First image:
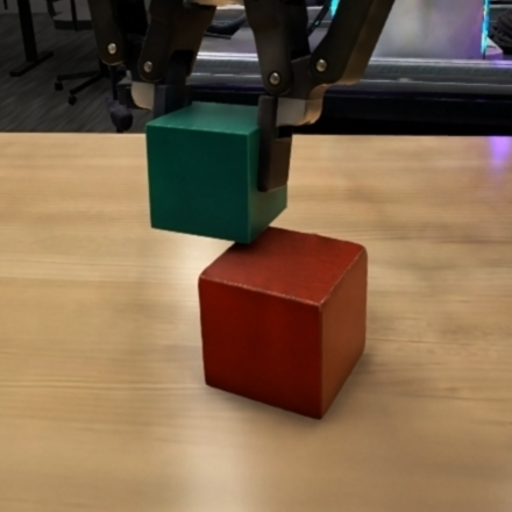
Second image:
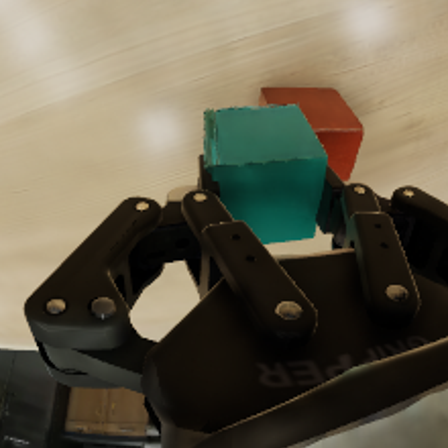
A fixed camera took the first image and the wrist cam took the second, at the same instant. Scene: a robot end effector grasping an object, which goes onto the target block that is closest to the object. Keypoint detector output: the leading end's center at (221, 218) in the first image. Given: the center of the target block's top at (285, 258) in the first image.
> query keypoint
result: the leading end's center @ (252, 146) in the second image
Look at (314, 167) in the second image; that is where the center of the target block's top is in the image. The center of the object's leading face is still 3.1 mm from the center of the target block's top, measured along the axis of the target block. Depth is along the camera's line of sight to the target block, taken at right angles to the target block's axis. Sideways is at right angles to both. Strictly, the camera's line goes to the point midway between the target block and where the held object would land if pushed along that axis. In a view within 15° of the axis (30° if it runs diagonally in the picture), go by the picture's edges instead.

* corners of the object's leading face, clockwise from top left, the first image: (148, 229), (196, 194), (288, 207), (250, 245)
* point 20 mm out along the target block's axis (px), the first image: (284, 211)
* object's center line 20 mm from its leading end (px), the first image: (220, 173)
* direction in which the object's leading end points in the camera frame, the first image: [0.01, 0.95, 0.31]
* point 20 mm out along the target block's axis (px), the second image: (324, 191)
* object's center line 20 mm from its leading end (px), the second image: (258, 169)
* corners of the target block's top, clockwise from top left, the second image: (276, 129), (366, 128), (344, 198), (263, 202)
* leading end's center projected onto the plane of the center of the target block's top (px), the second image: (251, 142)
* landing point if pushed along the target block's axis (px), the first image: (221, 224)

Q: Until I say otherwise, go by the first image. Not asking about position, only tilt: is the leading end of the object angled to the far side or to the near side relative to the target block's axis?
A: near side

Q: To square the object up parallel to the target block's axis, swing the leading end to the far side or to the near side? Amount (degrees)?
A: 4 degrees to the far side

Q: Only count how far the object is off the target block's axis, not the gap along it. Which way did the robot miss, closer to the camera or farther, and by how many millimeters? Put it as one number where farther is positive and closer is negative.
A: +32.5 mm

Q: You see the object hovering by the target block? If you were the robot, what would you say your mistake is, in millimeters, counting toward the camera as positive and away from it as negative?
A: -32.5 mm

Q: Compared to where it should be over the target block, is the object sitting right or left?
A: left

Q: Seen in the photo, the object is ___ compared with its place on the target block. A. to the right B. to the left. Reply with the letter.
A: B

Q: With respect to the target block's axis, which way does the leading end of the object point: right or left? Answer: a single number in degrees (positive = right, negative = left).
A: -2

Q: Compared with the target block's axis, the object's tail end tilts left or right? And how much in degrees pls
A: 2 degrees right

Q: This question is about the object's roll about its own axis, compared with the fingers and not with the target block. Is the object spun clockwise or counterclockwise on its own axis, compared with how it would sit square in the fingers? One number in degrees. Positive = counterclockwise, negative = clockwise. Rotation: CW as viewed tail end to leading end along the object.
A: 5

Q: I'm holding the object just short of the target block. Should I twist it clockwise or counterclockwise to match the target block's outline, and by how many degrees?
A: Clockwise, 5 degrees.
